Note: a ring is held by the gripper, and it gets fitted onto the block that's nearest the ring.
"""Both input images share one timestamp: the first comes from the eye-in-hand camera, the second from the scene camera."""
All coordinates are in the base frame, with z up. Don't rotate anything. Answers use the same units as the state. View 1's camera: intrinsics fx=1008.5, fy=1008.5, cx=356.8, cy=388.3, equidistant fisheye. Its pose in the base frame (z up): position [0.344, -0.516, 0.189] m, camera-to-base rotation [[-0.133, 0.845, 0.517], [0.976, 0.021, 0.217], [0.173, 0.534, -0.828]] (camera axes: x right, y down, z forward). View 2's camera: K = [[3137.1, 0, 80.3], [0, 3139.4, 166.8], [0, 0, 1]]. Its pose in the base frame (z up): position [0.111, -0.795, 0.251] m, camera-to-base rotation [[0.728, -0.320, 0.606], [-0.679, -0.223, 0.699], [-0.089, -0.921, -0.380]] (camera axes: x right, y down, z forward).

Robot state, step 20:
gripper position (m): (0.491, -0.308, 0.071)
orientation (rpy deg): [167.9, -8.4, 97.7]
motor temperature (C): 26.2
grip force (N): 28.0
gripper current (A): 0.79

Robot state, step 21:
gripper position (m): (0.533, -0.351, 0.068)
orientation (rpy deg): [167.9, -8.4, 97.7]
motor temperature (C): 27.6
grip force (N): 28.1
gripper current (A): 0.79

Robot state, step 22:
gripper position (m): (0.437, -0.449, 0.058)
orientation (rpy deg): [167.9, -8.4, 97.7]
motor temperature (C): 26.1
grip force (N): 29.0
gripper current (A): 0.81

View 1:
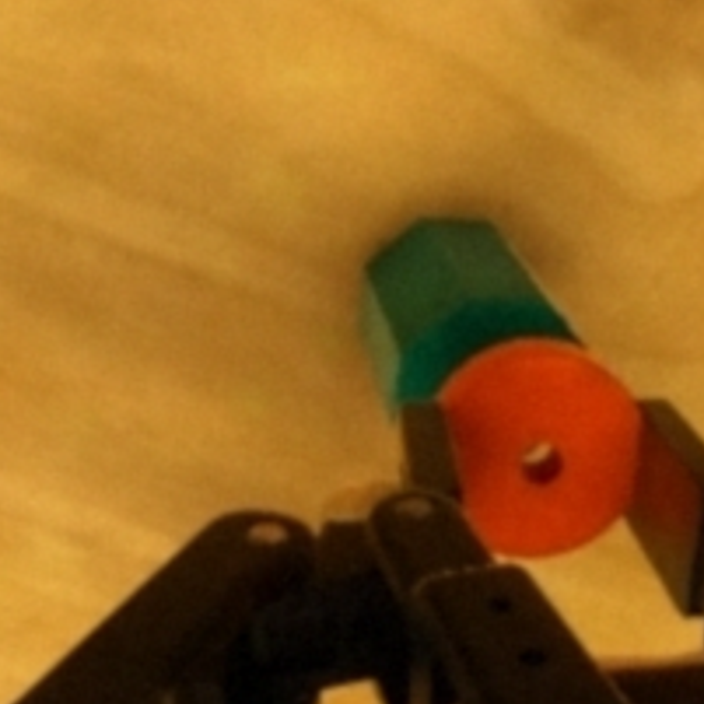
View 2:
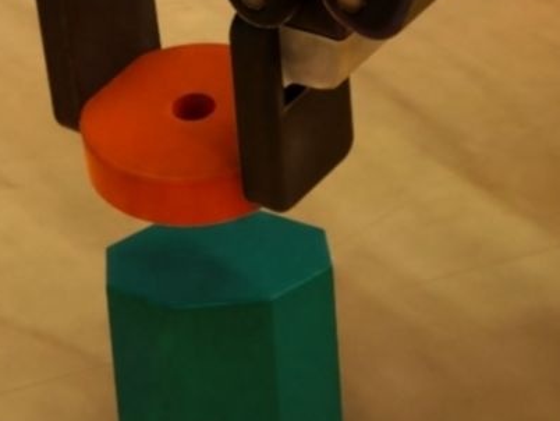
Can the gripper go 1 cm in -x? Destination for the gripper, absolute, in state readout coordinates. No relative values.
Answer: (0.427, -0.449, 0.058)
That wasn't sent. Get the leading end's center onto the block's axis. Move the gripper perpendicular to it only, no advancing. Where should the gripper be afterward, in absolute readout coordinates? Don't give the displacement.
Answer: (0.438, -0.451, 0.058)
